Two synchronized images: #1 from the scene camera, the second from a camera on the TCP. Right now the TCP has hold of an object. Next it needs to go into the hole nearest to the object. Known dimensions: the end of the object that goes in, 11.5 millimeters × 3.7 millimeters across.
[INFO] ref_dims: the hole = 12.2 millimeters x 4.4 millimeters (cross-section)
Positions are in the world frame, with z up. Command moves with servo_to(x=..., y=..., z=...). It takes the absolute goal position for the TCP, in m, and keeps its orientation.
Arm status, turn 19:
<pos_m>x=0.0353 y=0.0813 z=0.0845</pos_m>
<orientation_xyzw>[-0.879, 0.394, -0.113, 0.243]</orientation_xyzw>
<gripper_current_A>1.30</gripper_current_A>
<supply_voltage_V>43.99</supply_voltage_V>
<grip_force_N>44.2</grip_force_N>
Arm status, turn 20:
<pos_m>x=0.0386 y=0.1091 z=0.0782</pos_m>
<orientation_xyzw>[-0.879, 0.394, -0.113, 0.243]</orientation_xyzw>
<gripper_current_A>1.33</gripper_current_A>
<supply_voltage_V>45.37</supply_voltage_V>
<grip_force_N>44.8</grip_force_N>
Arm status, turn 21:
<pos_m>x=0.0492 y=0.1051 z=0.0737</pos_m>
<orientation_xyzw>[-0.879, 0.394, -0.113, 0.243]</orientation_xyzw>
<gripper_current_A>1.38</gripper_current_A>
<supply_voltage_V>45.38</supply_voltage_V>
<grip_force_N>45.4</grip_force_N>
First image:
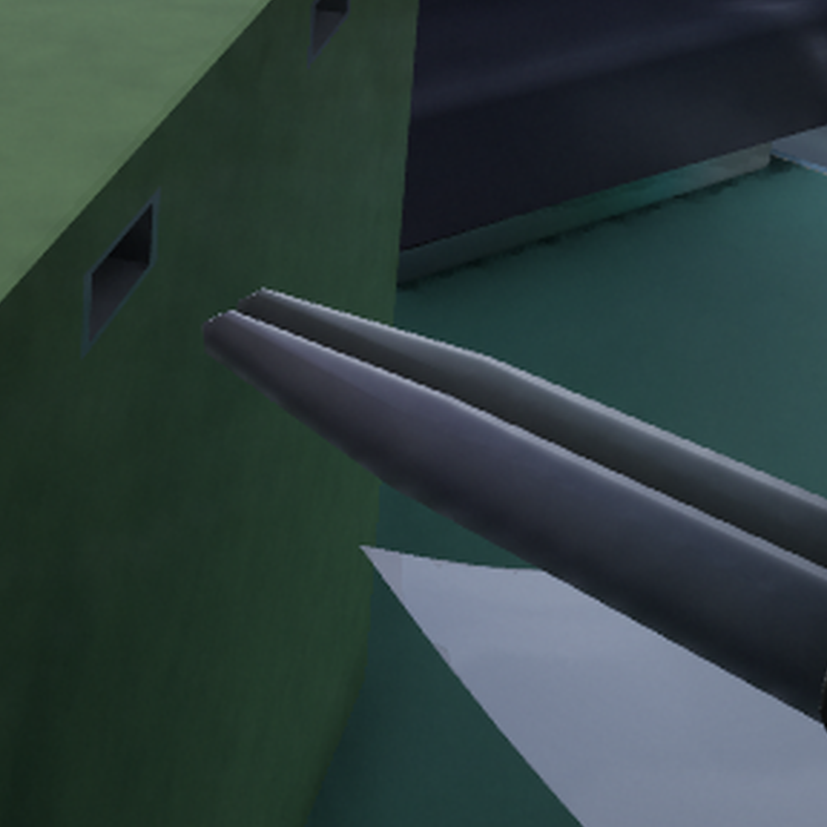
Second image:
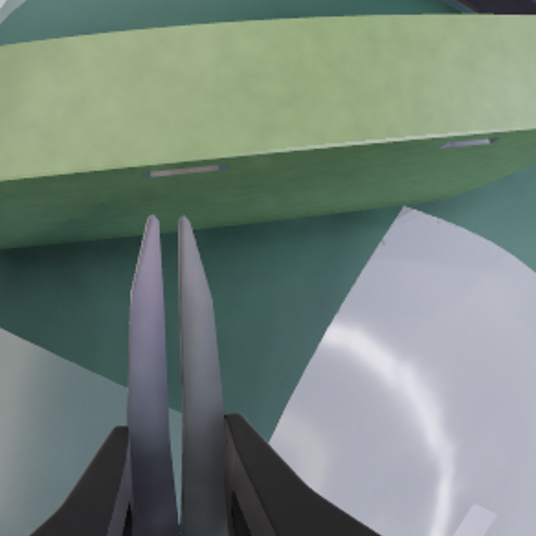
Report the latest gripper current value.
1.38 A
